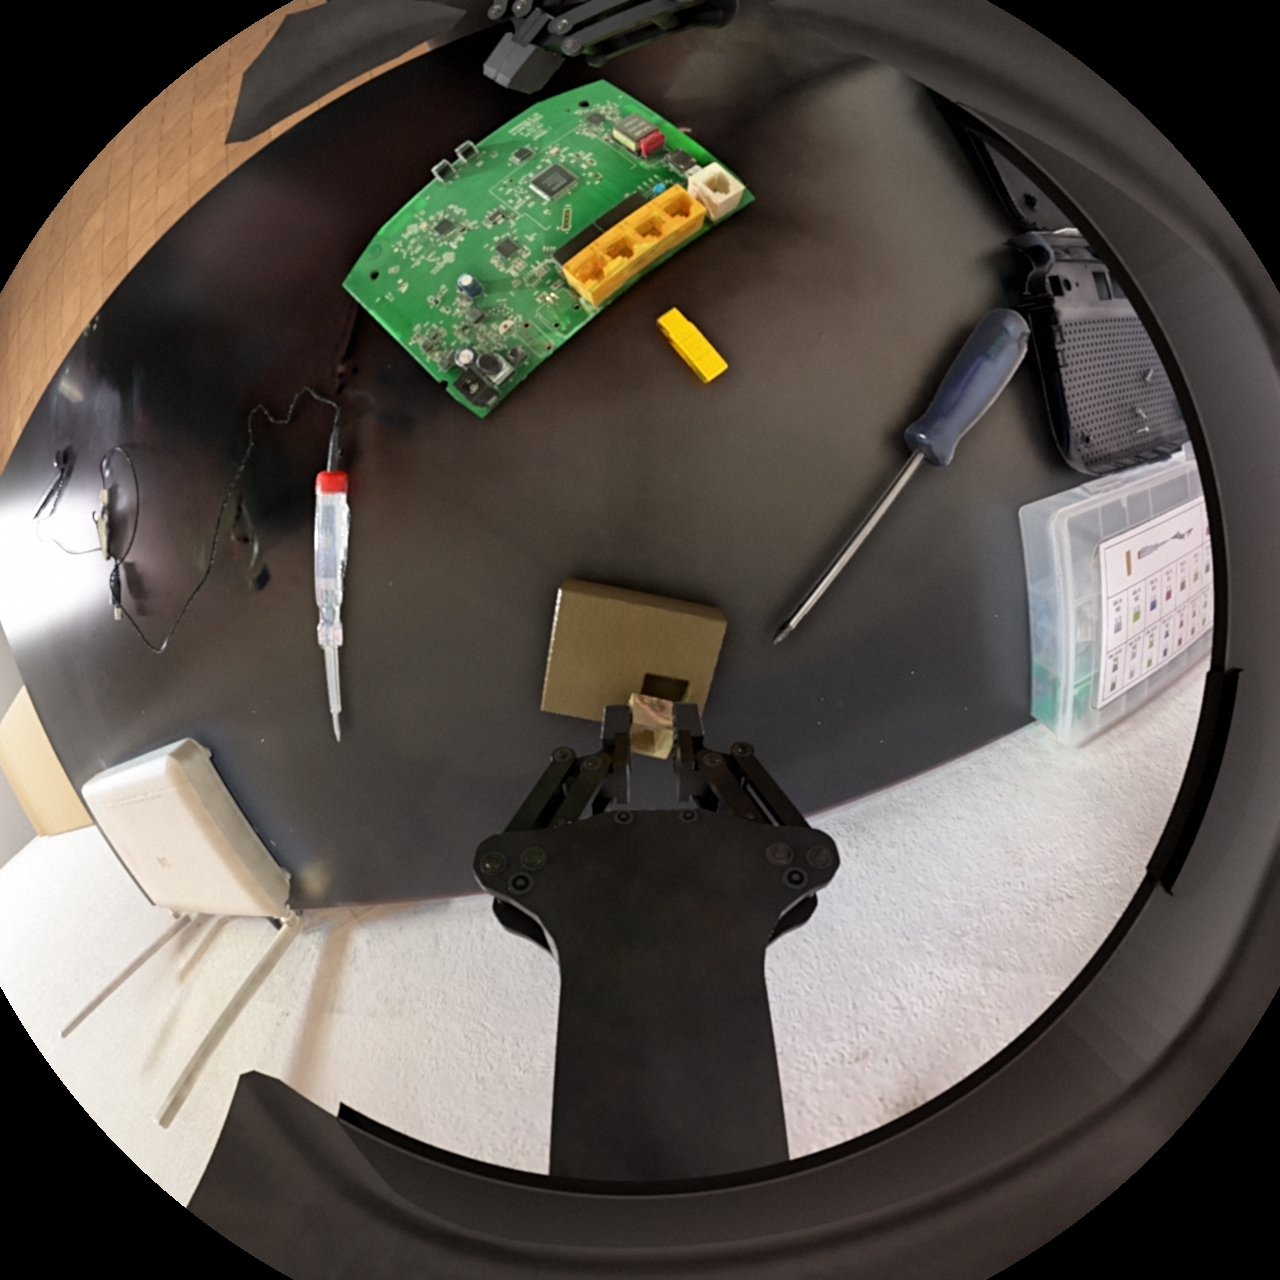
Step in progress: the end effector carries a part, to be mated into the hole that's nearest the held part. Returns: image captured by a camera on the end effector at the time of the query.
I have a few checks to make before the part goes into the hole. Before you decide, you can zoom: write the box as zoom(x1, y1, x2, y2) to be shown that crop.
zoom(560, 620, 710, 770)
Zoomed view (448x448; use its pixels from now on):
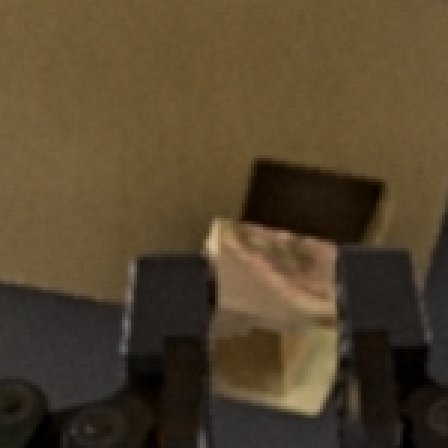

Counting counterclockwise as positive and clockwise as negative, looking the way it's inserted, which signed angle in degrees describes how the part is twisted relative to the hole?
-5°

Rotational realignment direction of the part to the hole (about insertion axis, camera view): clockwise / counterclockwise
counterclockwise

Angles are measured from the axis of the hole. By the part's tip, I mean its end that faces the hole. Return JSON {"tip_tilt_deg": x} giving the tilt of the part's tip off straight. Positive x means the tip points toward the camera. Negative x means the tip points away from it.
{"tip_tilt_deg": 13}

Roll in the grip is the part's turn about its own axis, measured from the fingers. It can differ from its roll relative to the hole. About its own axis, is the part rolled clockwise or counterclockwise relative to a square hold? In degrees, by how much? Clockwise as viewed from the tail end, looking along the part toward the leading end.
19° clockwise

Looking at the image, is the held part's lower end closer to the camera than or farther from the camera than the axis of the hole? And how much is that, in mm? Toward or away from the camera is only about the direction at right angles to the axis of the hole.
0.1 mm farther

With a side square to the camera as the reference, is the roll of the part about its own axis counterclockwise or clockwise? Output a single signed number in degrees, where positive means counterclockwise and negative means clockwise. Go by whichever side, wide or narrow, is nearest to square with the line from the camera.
-20

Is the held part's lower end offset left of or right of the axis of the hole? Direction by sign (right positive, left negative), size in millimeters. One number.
-6.6

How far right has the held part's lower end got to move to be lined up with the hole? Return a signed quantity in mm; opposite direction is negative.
6.6

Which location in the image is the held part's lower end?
(265, 273)

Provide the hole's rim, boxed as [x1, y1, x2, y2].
[233, 158, 393, 283]

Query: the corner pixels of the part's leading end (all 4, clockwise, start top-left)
(217, 217), (347, 247), (311, 326), (186, 298)

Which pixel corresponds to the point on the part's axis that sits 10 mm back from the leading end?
(268, 328)

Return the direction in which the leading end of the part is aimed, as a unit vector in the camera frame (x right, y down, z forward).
[-0.02, -0.52, 0.85]

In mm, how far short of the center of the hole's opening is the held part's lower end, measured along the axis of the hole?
13.1 mm

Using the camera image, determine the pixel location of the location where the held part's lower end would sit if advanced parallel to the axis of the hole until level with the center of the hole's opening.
(263, 228)
